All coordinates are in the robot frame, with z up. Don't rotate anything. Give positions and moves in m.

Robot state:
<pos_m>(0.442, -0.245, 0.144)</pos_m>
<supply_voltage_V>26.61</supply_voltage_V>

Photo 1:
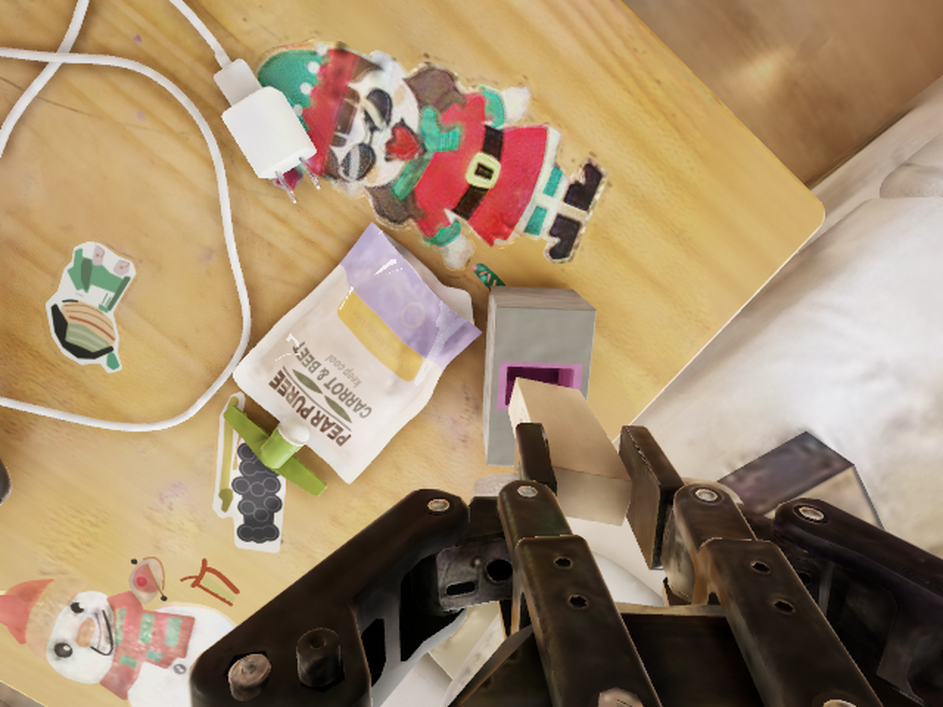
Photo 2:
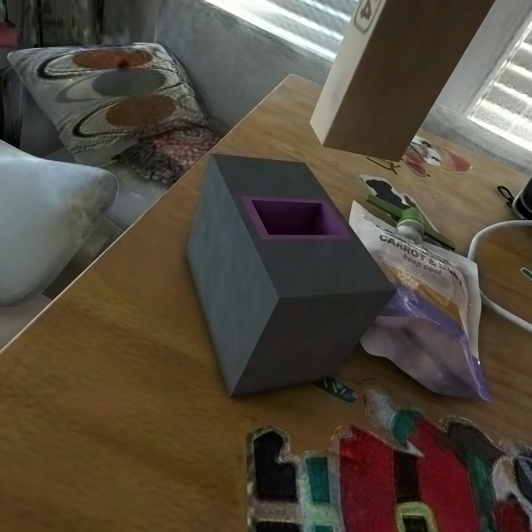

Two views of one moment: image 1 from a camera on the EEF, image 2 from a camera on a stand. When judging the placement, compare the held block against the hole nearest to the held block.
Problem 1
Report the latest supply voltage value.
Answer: 26.61 V

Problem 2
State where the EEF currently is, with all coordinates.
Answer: (0.442, -0.245, 0.144)

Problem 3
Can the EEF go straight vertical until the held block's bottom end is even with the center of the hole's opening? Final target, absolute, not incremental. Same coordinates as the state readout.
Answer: (0.442, -0.245, 0.112)

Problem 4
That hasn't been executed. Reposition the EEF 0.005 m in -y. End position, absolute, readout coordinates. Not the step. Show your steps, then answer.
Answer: Now at (0.442, -0.245, 0.144)
Move by (0.000, -0.005, 0.000)
x: 0.442 + 0.000 = 0.442
y: -0.245 - 0.005 = -0.250
z: 0.144 + 0.000 = 0.144
So: (0.442, -0.250, 0.144)
